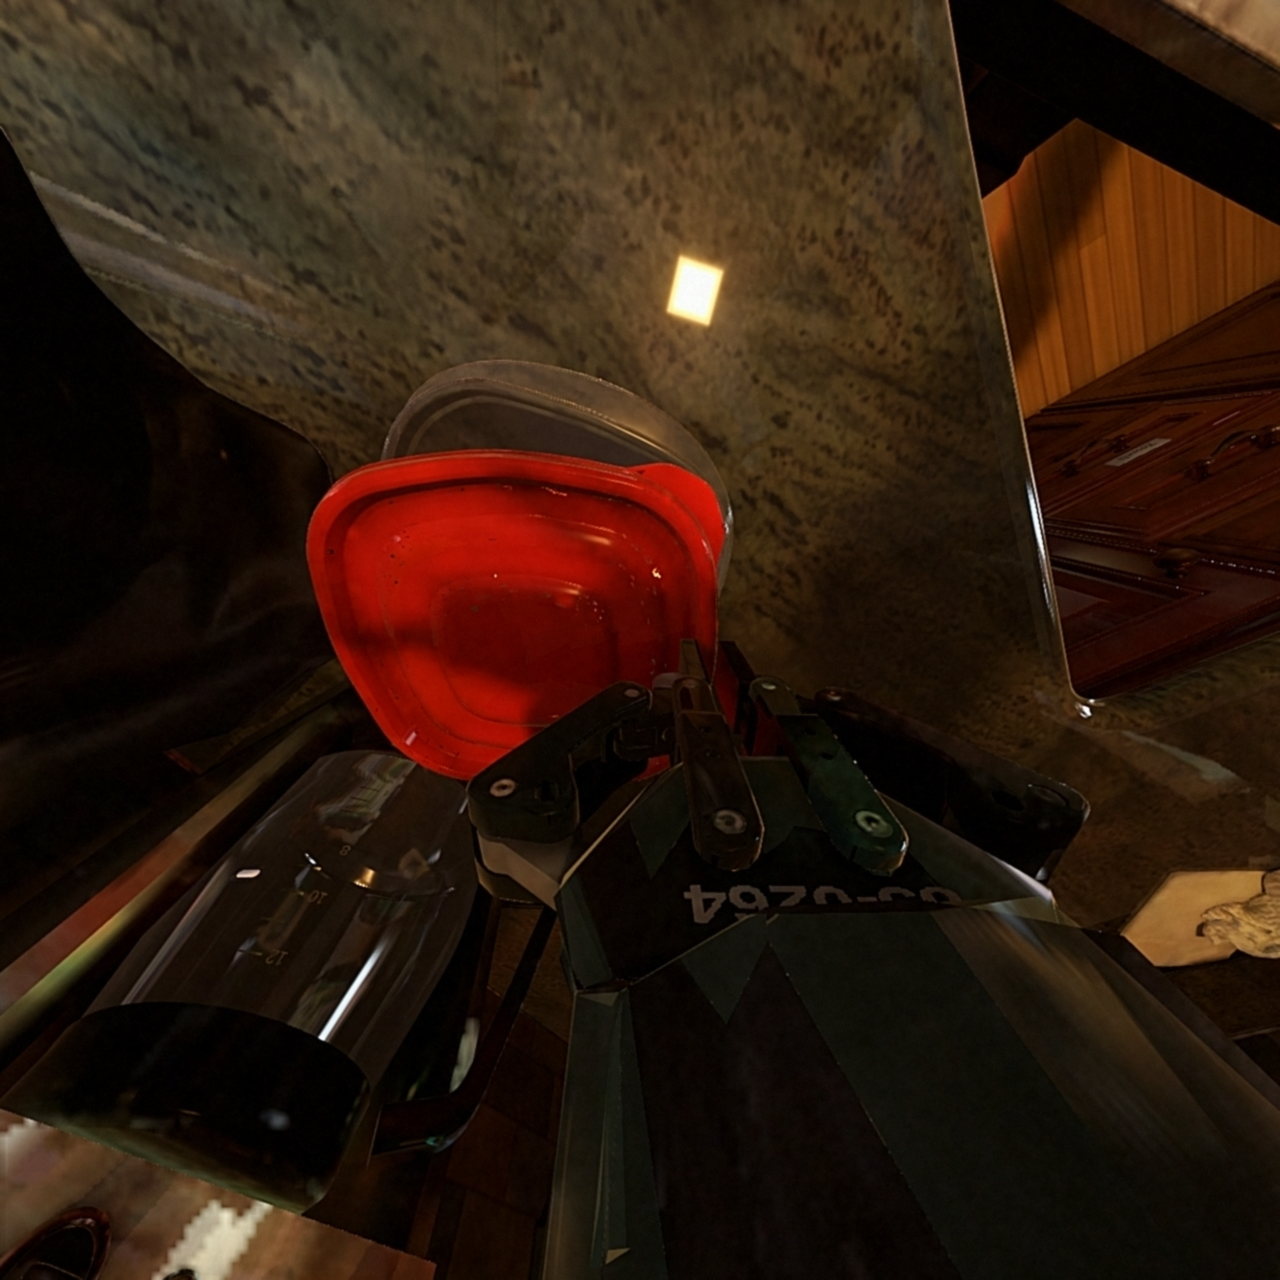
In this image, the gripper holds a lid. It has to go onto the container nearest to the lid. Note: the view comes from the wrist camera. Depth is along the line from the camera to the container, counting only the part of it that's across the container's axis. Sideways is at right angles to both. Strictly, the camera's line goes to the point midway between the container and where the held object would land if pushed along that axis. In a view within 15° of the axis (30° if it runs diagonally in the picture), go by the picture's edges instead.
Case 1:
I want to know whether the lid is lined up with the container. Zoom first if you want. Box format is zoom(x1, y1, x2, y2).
zoom(170, 160, 930, 920)
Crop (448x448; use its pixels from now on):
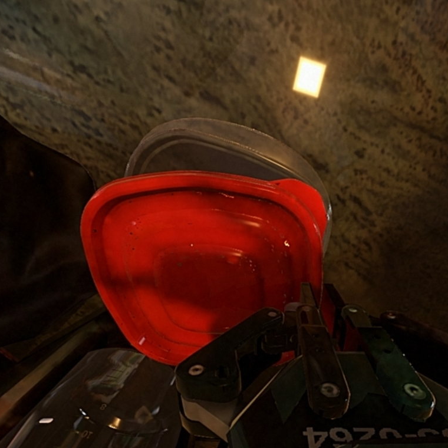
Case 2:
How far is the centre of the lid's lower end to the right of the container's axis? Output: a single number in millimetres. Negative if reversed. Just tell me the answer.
10.3
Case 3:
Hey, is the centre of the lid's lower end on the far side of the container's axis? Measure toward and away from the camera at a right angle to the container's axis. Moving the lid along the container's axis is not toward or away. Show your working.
Leading end at (217, 287), container at (220, 254)
Gap along the axis ≈ 18.4 mm
Pushed straight on, it lands at (222, 277)
Its miss has a component of 19.0 px to the far side
Scale that way ≈ 1.17 px/mm
Offset = 19.0 / 1.17 = 16.2 mm
So: yes
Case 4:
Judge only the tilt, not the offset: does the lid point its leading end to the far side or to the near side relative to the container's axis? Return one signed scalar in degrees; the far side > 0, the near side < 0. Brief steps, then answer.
If it were straight, the lid would be seen about 28° from end-on
It's seen about 36° from end-on
Its rear end leans 36 - 28 = 8° to the far side, so its leading end points to the near side
So: -8
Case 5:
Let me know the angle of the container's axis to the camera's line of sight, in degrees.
21°
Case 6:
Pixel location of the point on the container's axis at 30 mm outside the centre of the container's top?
(210, 268)
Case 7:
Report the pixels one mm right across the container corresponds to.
1.4
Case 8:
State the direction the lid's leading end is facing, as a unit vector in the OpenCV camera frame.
[0.01, -0.53, 0.85]
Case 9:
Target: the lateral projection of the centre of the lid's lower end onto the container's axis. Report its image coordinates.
(214, 262)
